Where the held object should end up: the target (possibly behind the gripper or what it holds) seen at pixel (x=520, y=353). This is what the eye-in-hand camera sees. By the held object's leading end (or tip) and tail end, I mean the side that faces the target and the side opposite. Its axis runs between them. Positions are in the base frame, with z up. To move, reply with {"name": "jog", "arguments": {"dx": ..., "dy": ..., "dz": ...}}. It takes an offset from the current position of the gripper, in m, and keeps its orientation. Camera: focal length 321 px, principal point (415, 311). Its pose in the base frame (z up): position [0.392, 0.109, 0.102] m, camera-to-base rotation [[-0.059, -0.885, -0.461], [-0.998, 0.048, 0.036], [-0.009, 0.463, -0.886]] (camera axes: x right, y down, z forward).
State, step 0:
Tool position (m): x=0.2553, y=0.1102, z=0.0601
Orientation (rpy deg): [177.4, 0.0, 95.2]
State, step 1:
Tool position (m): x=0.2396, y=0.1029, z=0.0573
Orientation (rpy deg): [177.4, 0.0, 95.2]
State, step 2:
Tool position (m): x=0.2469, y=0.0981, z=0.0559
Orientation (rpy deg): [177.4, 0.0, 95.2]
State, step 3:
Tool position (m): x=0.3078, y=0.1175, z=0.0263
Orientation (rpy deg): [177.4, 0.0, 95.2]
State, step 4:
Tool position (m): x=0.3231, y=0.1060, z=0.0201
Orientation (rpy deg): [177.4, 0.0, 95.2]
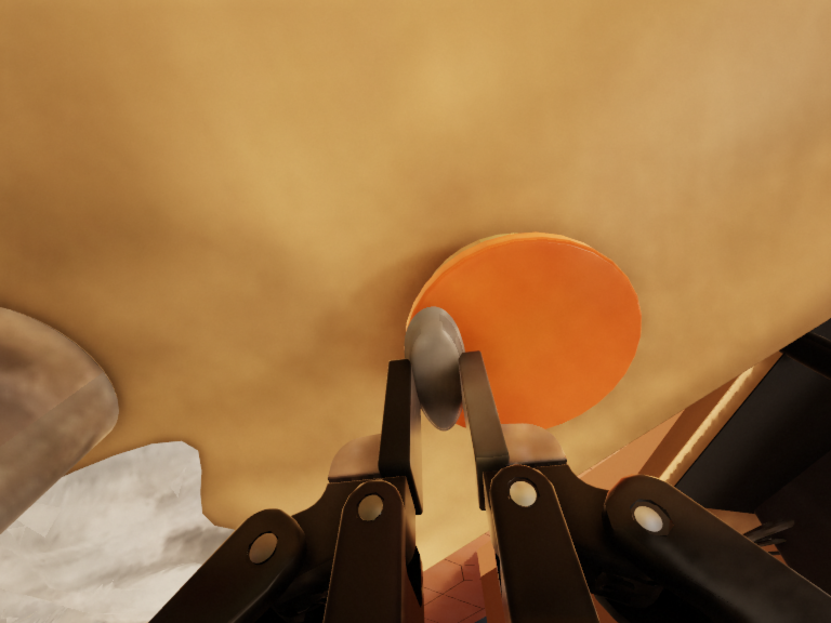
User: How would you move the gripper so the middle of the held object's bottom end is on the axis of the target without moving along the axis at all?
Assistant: {"name": "jog", "arguments": {"dx": 0.0023, "dy": -0.0280, "dz": 0.0000}}
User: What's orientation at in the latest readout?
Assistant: [177.4, 0.0, 95.2]
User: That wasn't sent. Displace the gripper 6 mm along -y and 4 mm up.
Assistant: {"name": "jog", "arguments": {"dx": 0.0000, "dy": -0.0060, "dz": 0.0040}}
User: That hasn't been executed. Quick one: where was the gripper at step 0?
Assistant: x=0.2553, y=0.1102, z=0.0601
